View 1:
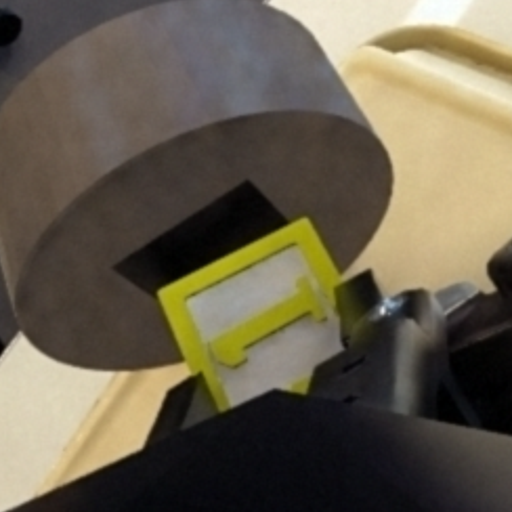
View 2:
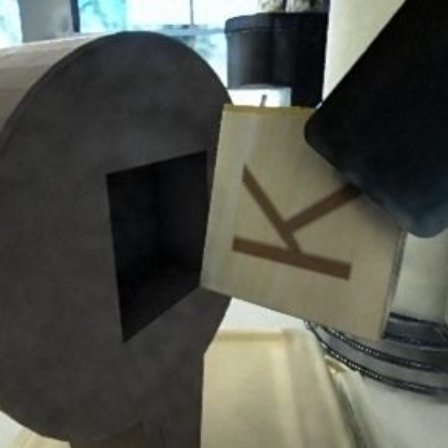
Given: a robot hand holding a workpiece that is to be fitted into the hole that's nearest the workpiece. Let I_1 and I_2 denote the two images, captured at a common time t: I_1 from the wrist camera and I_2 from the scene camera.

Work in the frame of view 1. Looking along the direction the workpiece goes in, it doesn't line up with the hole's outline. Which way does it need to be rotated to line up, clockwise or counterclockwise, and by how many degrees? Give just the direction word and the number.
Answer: counterclockwise 13
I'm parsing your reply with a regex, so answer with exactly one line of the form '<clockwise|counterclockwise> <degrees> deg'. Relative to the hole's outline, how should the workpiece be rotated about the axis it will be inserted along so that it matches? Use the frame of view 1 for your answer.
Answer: counterclockwise 13 deg
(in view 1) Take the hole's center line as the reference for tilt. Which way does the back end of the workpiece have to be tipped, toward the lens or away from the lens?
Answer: Toward the lens
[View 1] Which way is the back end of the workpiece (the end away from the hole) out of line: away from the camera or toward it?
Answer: Away from the camera
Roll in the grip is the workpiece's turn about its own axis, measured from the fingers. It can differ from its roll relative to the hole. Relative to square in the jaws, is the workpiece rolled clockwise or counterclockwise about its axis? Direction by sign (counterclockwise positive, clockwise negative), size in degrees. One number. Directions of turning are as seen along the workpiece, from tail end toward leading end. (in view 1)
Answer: -10
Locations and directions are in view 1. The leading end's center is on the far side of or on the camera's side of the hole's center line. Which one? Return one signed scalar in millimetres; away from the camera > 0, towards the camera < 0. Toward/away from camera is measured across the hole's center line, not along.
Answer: -10.6
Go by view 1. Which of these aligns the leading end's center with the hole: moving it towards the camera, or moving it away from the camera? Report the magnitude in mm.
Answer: away, 10.6 mm
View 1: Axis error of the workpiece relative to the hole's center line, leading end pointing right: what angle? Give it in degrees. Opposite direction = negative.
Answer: -1
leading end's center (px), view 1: (248, 289)
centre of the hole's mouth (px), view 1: (216, 255)
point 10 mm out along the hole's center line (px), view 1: (234, 295)
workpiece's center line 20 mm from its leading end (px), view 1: (294, 385)
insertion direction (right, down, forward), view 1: [-0.38, -0.66, 0.65]
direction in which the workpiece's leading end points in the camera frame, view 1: [-0.41, -0.67, 0.62]
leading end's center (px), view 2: (247, 197)
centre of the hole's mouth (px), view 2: (169, 237)
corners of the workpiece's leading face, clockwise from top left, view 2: (222, 103), (283, 129), (263, 260), (198, 287)
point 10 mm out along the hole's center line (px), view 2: (208, 245)
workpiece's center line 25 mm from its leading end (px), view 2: (380, 220)
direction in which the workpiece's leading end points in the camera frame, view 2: [-0.87, -0.17, 0.47]
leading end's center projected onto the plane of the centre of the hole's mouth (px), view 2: (181, 188)
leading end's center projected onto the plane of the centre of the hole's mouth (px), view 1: (217, 222)
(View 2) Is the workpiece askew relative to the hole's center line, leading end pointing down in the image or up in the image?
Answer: up
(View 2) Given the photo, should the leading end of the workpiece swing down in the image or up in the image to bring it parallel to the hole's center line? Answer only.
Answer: down
